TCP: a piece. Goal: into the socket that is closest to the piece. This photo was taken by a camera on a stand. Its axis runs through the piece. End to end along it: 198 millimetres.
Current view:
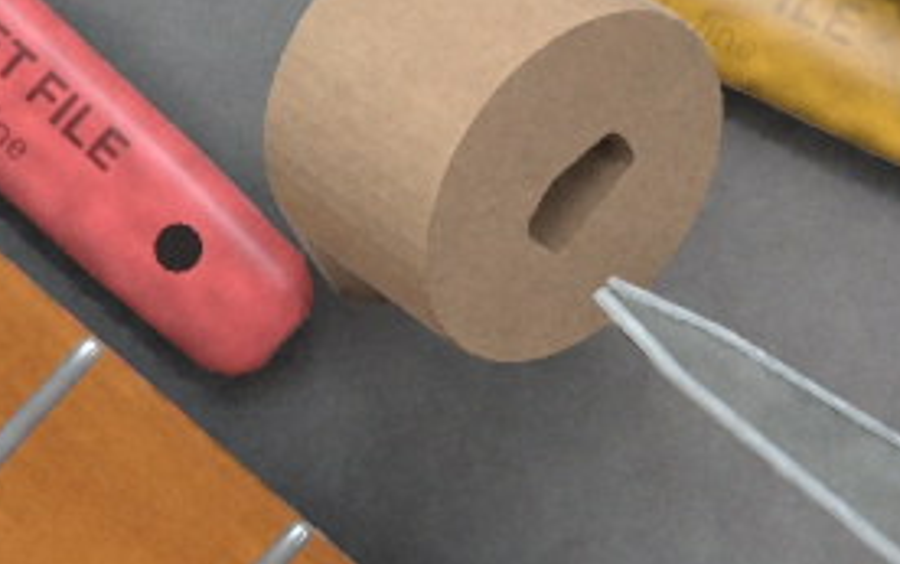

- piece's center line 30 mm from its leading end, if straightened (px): (857, 462)

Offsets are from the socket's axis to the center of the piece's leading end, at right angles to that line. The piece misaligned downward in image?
Yes

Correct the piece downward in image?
No
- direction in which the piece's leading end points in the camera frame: [-0.61, -0.52, 0.59]

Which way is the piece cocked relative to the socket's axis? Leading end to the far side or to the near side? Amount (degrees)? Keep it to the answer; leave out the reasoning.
near side, 5°

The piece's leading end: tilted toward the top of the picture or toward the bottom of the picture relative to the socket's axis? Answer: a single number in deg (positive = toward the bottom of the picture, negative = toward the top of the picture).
-1

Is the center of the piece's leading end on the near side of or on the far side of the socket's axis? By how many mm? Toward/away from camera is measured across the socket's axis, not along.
near side, 1 mm

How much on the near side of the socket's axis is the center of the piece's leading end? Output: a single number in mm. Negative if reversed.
1
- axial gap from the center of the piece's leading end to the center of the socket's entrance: 9 mm
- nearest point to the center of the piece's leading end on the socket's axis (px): (644, 234)
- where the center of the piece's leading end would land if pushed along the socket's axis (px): (536, 243)
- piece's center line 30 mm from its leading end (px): (867, 476)
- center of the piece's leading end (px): (603, 288)
